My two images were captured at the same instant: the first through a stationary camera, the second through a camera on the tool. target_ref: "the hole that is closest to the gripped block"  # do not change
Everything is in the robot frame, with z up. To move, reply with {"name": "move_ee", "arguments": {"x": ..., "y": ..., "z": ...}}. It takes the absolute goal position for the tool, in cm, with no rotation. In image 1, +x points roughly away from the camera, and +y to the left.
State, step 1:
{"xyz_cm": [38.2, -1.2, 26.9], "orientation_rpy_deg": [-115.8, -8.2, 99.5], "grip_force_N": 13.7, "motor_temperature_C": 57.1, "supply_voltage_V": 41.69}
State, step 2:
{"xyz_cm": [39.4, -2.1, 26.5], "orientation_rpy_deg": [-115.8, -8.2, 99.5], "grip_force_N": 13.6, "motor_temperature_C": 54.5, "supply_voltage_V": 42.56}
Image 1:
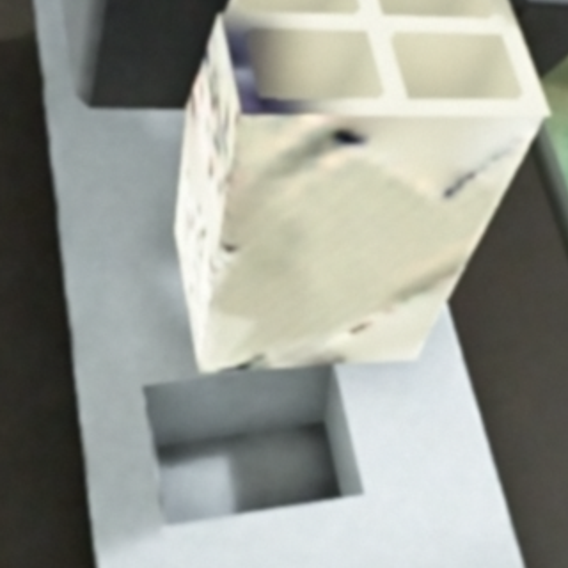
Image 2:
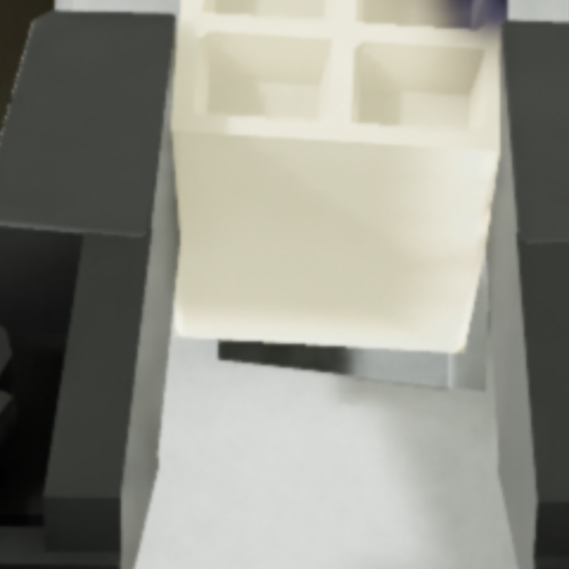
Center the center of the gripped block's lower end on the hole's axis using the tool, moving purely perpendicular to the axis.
{"name": "move_ee", "arguments": {"x": 38.8, "y": -1.7, "z": 26.5}}
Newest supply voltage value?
42.56 V
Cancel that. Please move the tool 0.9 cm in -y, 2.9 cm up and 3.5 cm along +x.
{"name": "move_ee", "arguments": {"x": 42.9, "y": -3.0, "z": 29.4}}
